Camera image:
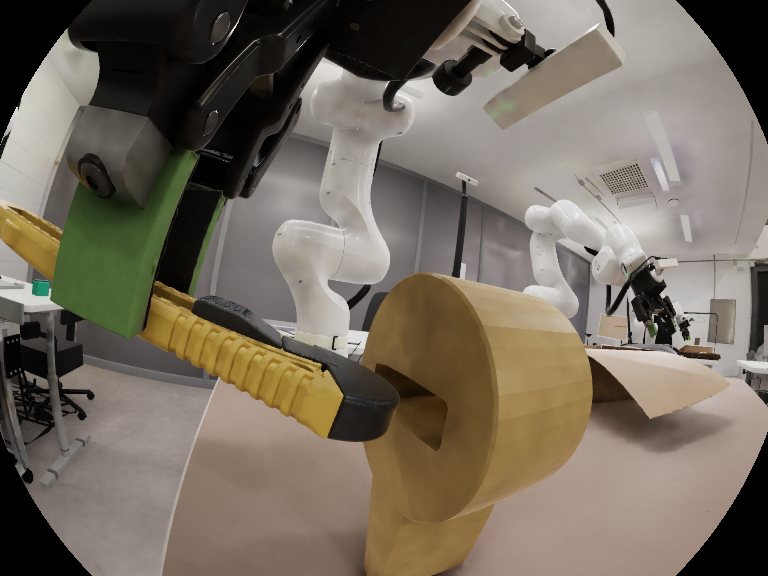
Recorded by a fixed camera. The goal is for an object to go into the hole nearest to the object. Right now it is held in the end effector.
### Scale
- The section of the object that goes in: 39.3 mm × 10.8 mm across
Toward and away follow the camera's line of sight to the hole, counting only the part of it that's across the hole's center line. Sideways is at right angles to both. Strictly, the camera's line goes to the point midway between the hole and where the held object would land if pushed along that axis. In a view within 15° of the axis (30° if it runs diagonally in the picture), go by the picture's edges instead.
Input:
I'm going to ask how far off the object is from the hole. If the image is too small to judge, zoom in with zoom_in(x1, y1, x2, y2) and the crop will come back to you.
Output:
zoom_in(130, 126, 580, 576)
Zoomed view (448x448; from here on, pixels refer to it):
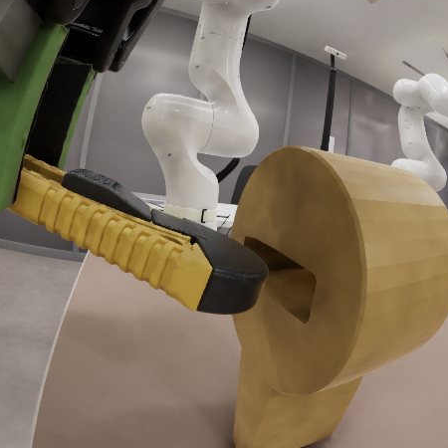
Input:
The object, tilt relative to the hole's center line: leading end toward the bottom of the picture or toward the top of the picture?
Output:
Down
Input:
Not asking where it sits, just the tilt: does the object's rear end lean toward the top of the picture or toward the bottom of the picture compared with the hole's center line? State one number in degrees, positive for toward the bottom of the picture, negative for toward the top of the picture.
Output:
-13
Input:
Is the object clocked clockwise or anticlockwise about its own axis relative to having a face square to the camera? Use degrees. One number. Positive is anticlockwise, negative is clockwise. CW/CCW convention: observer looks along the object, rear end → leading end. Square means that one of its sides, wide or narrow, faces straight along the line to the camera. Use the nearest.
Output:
-17
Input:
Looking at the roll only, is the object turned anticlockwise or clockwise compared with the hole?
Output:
Clockwise
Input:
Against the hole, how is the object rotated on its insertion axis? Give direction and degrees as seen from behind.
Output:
Clockwise 4°
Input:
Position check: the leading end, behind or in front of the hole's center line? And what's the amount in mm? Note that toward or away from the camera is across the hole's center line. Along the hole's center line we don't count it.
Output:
In front, 4.1 mm
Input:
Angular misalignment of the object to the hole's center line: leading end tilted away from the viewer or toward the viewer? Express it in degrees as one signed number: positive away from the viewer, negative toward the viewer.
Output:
5
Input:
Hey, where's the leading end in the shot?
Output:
[255, 272]
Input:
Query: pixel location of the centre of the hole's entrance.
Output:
[270, 271]
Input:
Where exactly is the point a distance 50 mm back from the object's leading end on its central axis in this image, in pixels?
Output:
[62, 206]
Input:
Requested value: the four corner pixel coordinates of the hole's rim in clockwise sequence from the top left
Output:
[245, 232], [318, 271], [307, 327], [240, 270]
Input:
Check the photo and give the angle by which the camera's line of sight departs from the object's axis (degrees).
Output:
61°
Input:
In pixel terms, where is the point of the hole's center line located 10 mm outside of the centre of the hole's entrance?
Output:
[237, 272]
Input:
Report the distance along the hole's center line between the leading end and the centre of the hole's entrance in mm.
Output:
6.6 mm
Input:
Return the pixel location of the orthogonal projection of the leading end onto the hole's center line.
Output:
[248, 272]
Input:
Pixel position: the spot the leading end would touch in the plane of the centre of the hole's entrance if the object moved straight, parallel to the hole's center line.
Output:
[277, 271]
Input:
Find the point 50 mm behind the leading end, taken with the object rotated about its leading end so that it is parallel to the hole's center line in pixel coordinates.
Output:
[55, 256]
